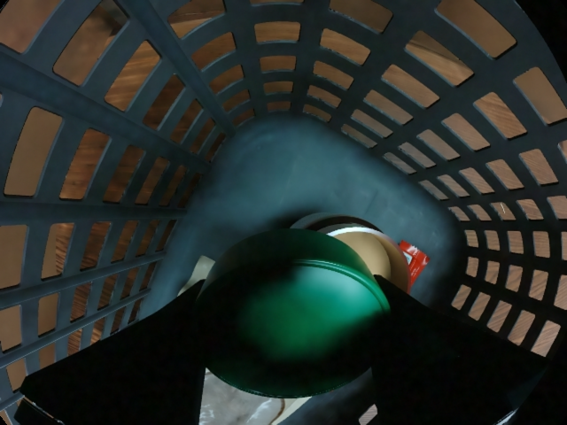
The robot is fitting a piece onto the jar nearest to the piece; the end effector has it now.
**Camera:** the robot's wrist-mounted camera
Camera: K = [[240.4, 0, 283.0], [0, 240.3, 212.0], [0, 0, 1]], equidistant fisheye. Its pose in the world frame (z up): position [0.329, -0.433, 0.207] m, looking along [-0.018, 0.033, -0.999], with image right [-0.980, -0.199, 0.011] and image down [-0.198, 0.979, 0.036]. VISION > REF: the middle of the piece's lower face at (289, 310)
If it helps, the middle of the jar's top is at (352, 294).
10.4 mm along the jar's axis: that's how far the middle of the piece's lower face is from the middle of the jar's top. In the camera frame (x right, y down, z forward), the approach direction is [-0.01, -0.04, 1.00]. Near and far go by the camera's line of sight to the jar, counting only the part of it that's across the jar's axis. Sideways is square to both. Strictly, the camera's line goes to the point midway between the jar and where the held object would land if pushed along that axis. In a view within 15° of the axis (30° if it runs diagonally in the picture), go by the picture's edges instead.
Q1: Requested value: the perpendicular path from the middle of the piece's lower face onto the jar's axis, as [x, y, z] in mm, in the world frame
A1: [-26.9, -7.0, 0.0]
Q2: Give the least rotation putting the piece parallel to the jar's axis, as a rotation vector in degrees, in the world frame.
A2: [13, 3, 0]
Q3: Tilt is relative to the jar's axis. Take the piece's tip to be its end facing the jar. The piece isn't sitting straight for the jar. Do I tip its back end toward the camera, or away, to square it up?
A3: Toward
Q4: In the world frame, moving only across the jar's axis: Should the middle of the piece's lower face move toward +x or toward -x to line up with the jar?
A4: -x
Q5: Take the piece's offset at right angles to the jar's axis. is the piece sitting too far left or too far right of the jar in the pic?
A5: too far left
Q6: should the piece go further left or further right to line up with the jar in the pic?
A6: further right
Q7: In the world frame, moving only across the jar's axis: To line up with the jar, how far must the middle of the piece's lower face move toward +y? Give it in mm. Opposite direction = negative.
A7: -7
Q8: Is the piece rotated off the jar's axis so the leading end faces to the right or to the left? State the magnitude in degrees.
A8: Right, 5 degrees
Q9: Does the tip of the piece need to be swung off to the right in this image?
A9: No.
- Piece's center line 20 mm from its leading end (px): (291, 348)
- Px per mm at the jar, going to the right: 2.3
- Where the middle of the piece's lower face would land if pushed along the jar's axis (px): (288, 299)
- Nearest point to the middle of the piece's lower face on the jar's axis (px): (359, 303)
